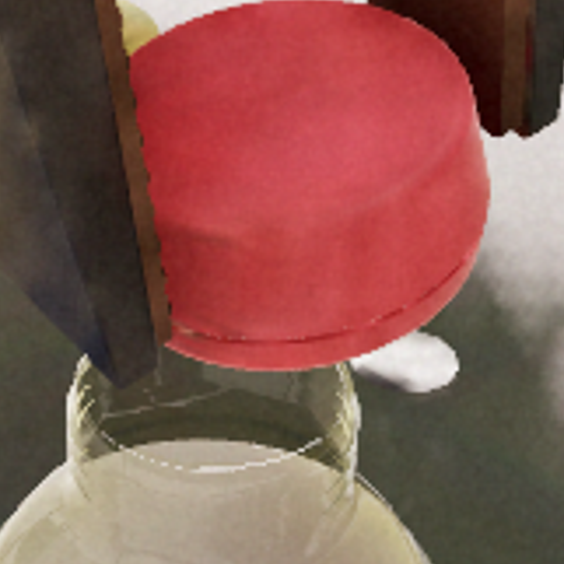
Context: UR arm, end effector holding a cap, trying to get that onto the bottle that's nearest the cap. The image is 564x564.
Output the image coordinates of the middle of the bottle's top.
(214, 382)
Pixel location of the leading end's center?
(293, 245)
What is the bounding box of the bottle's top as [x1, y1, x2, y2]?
[75, 304, 352, 471]
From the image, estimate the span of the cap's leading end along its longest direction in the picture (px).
373 px
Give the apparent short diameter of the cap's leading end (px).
245 px
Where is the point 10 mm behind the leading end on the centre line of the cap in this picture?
(282, 168)
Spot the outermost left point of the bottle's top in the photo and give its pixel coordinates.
(74, 375)
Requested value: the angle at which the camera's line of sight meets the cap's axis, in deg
48.8°
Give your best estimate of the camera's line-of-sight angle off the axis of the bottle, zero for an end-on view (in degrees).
53.2°
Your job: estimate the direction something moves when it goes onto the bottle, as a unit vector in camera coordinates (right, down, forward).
[-0.04, 0.82, 0.56]
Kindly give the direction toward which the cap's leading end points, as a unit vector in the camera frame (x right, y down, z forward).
[0.12, 0.72, 0.68]
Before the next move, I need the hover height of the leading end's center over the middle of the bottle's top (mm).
18.1 mm
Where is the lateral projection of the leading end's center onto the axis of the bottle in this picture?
(219, 238)
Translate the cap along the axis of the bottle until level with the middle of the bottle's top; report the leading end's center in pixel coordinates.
(284, 389)
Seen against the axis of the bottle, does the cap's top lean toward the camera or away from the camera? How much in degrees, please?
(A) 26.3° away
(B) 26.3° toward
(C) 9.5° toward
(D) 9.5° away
C
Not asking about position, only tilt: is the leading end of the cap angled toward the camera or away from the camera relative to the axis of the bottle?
away
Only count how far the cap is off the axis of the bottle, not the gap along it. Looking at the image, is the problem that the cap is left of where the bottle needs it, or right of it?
It's right of it.
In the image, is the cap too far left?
No
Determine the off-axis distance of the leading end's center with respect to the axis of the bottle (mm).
7.5 mm
